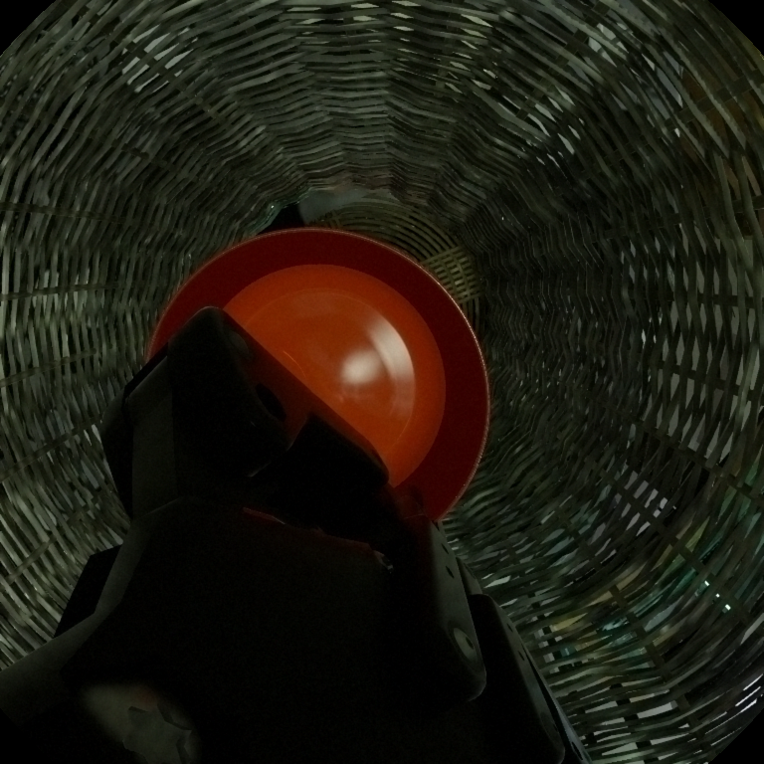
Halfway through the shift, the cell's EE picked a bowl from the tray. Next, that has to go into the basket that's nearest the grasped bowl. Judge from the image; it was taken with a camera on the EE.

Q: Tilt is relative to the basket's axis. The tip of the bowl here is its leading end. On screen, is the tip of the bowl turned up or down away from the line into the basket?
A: down
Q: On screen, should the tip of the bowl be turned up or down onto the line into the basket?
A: up
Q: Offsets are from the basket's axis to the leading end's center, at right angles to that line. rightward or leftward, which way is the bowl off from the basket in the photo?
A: leftward
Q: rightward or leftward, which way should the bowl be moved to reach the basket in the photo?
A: rightward
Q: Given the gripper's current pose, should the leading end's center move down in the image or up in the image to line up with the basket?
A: Up
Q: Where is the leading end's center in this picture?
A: [319, 389]
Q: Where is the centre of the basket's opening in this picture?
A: [344, 336]
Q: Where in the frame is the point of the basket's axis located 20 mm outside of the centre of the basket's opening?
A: [342, 343]
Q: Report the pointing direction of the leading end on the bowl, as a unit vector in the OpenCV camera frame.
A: [-0.07, -0.21, 0.98]
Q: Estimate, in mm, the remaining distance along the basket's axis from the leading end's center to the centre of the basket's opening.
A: Unclear when looking along the axis: about 22 to 40 mm. A side view would settle it.
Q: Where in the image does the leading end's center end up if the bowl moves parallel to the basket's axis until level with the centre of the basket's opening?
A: [326, 373]
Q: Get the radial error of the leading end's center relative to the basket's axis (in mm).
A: 21.1 mm
